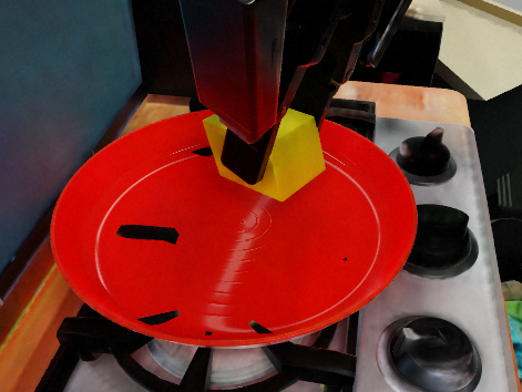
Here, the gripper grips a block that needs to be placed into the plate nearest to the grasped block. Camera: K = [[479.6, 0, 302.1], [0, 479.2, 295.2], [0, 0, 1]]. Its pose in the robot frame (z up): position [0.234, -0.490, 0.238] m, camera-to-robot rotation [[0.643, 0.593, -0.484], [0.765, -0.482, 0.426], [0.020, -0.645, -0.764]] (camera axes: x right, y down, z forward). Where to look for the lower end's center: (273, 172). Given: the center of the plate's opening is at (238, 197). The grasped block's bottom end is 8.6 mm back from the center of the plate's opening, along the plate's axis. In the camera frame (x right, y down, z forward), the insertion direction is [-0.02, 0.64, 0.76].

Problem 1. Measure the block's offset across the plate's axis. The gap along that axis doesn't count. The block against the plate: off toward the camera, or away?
away
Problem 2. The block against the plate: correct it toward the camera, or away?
toward the camera
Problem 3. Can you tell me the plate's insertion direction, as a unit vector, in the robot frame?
[0.00, 0.00, -1.00]
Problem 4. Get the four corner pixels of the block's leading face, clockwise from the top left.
(218, 175), (266, 146), (326, 169), (282, 202)
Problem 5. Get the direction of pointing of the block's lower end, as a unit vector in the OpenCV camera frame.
[-0.06, 0.71, 0.70]
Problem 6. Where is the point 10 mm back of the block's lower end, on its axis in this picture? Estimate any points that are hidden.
(274, 154)
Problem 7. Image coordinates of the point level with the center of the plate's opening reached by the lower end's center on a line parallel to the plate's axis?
(274, 185)
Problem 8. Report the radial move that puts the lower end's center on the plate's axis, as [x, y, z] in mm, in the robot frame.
[-3.3, -20.4, 0.0]
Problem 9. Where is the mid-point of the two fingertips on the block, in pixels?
(268, 157)
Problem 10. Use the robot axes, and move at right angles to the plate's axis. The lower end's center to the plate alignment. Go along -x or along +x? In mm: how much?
3.3 mm -x
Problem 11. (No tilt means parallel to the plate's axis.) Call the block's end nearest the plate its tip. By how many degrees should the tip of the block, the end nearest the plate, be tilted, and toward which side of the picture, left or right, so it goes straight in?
3° to the right
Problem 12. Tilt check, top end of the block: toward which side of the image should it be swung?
Left
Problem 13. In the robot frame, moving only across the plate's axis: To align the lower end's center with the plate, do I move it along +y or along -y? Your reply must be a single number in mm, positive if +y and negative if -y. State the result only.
-20.4
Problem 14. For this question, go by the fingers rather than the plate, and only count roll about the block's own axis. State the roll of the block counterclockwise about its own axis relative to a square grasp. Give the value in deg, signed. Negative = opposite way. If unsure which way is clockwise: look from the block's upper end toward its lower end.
-1
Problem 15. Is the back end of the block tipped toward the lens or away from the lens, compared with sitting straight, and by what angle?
Away from the lens, 5°
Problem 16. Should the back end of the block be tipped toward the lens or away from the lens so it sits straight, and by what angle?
Toward the lens, 5°
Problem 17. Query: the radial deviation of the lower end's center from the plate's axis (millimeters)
20.6
